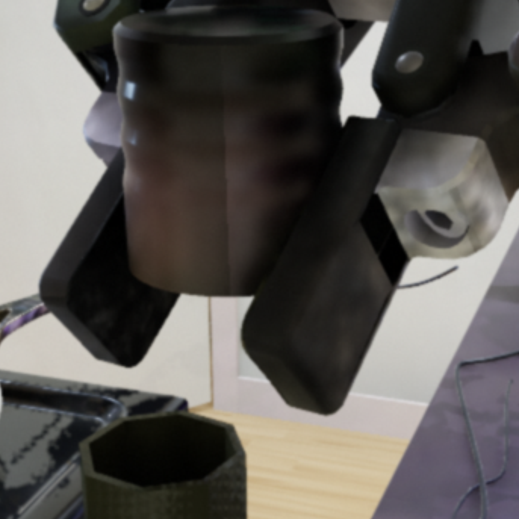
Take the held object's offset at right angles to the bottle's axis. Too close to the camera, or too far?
Too far.
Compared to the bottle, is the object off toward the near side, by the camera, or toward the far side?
Toward the far side, 1.1 mm.
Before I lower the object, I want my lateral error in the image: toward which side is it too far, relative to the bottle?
The right.
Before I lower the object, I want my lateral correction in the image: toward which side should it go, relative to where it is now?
The left.
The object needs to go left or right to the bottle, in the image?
Left
